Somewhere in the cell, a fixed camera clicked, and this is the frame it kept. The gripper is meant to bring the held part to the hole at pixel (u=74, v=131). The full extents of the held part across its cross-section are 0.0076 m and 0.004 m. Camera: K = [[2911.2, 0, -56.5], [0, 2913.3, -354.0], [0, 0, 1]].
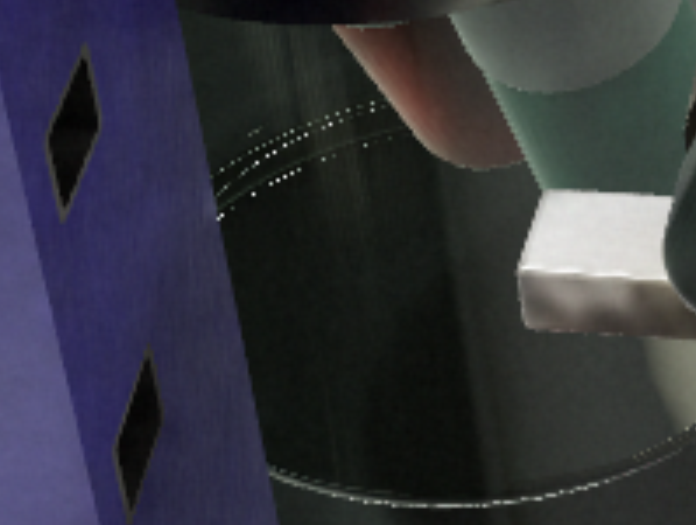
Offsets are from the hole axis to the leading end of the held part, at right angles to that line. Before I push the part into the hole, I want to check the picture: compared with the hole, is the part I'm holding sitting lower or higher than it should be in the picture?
lower
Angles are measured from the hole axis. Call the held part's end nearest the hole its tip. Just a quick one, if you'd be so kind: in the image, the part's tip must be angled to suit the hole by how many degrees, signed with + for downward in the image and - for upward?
+4°
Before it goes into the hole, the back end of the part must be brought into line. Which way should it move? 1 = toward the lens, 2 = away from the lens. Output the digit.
2
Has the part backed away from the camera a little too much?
Yes
